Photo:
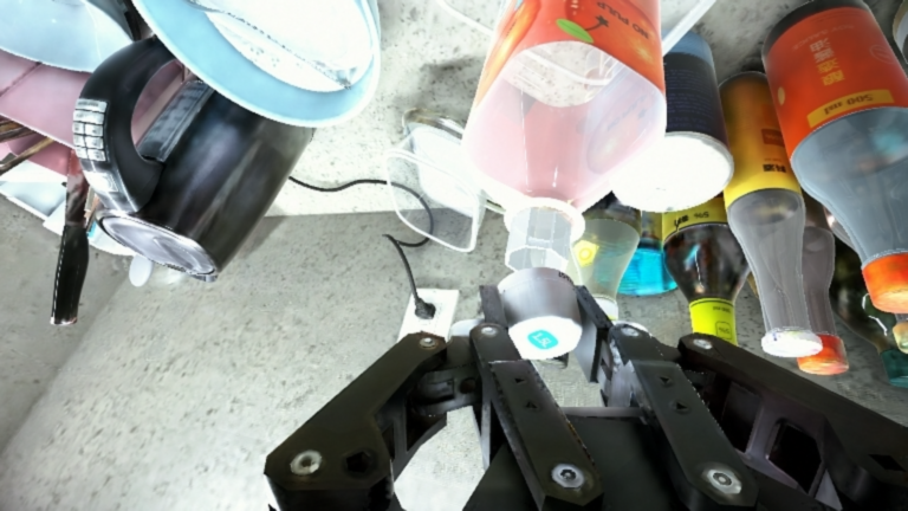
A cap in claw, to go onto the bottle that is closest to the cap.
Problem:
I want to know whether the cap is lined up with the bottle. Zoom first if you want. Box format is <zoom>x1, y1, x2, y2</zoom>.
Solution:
<zoom>430, 180, 610, 360</zoom>
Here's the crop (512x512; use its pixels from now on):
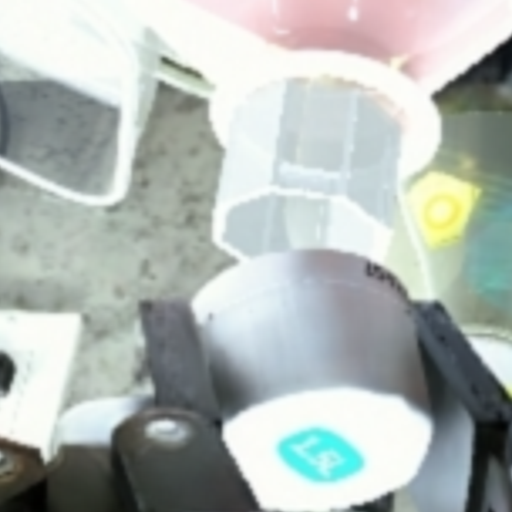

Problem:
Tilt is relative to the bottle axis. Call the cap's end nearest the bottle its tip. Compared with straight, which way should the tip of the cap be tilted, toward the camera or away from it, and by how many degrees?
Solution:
Toward the camera, 12°

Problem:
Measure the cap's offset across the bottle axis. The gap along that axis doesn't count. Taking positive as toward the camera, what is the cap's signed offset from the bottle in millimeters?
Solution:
-8 mm

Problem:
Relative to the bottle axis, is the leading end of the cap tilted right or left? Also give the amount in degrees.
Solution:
left, 14°

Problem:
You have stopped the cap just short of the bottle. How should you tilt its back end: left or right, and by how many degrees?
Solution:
Left, 14°

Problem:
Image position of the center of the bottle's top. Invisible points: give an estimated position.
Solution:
(298,236)

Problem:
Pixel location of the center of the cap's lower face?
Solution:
(296,320)

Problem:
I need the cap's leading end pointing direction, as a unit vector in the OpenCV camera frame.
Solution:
[0.00, -0.72, 0.69]

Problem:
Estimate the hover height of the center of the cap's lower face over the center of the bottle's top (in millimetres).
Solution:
9 mm

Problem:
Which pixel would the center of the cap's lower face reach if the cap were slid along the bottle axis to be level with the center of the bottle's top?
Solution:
(304,264)
